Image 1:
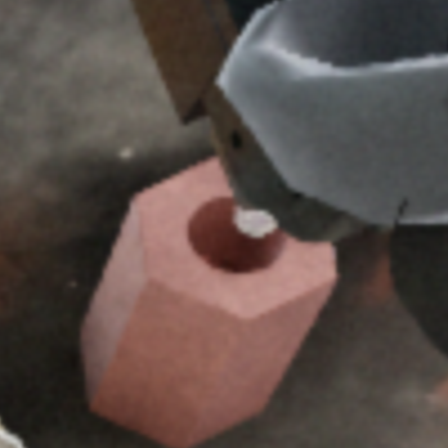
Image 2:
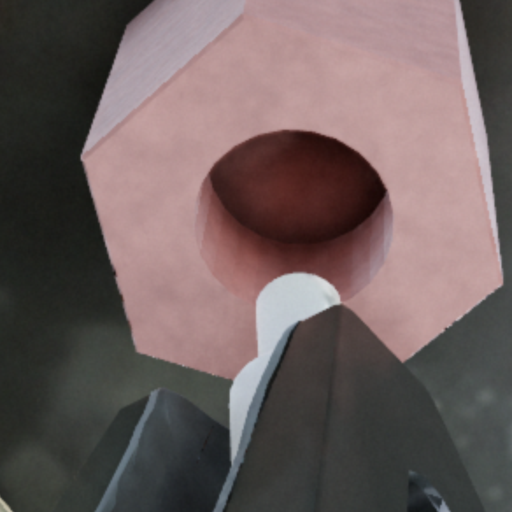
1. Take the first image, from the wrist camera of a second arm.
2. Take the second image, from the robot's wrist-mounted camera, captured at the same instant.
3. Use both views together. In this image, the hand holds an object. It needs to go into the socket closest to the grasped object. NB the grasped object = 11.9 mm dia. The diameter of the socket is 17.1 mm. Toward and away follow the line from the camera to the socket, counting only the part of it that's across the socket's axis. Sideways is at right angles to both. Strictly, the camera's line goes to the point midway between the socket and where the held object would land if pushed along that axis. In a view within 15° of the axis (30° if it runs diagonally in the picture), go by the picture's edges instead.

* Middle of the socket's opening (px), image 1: (236, 234)
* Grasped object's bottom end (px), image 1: (254, 218)
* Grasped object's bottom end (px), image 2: (298, 302)
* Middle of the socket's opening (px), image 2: (293, 223)
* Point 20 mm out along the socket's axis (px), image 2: (283, 326)
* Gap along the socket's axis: 8.0 mm
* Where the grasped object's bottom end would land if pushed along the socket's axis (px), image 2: (301, 262)
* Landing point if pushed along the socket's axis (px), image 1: (238, 251)
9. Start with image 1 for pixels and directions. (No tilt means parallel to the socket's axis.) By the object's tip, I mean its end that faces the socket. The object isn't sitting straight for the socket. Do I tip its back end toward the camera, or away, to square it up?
Away
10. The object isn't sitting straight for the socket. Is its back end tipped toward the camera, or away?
Toward
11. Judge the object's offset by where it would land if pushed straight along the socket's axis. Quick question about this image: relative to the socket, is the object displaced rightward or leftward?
It's displaced rightward.
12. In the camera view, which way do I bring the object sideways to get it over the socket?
To the left
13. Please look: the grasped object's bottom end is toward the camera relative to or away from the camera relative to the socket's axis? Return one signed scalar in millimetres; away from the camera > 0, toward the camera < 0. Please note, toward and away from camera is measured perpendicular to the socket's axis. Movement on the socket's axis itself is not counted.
-3.4
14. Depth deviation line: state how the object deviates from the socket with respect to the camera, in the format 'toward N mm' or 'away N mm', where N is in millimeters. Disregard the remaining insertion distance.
toward 3.4 mm
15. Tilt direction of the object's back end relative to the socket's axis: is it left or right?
Right
